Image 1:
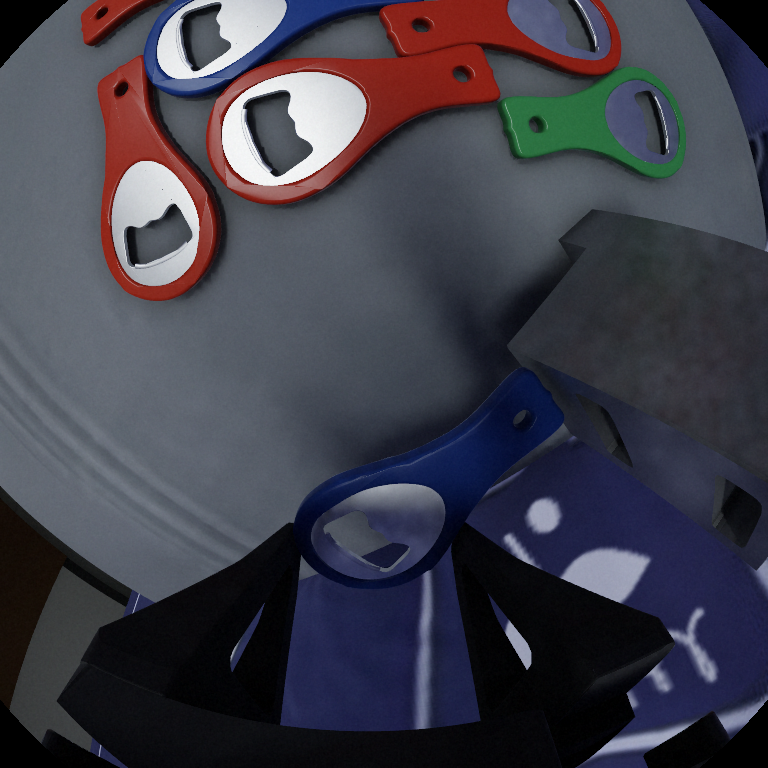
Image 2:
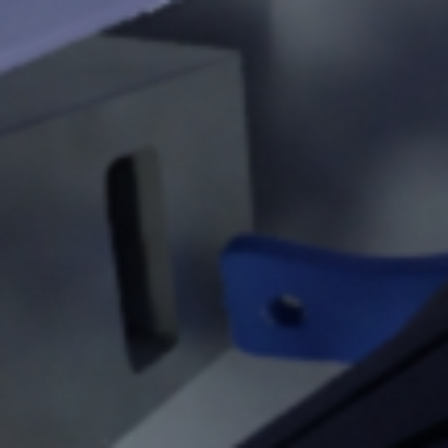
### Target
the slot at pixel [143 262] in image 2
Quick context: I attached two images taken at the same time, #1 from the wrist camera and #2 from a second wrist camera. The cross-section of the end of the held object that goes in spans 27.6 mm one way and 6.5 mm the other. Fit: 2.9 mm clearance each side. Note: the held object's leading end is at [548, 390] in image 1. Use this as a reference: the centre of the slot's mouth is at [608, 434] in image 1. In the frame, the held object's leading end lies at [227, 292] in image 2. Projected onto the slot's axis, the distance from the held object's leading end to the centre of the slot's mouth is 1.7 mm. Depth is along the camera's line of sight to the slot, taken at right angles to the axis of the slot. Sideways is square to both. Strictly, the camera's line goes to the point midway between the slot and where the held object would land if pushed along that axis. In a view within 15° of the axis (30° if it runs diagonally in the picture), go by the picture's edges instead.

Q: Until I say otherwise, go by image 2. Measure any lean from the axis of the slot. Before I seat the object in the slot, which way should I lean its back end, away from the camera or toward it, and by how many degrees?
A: Toward the camera, by 7.0 degrees.

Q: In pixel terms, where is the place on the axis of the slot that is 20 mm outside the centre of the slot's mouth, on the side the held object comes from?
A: [267, 283]

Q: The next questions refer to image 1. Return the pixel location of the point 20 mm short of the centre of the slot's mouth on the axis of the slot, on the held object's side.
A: [561, 490]

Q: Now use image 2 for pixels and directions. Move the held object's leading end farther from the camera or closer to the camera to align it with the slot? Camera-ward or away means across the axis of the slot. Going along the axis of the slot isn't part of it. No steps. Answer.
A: Closer

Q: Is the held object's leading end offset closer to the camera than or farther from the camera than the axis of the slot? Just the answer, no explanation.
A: Farther

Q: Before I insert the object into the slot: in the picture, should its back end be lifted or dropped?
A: Dropped

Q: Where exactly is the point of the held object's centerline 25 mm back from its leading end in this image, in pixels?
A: [371, 313]

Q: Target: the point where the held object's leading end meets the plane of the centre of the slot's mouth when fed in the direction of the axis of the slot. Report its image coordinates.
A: [218, 291]

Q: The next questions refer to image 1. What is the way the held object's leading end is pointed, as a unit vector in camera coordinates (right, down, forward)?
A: [0.72, -0.67, -0.17]

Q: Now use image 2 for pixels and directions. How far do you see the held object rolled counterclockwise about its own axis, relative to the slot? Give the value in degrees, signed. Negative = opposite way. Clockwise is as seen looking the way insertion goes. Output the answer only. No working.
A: 11.0

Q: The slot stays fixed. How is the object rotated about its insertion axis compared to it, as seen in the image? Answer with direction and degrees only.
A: counterclockwise 11.0 degrees

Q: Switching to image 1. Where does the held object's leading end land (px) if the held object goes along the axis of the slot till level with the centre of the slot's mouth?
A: [551, 385]

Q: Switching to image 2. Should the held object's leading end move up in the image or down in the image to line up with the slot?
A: Up

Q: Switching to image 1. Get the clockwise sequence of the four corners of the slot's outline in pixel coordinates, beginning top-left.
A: [573, 391], [607, 409], [635, 470], [608, 452]

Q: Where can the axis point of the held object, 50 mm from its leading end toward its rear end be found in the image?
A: [419, 501]

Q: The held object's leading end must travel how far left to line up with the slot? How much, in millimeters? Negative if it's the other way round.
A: -21.6

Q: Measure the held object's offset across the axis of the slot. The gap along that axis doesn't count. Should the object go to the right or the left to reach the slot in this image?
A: The right
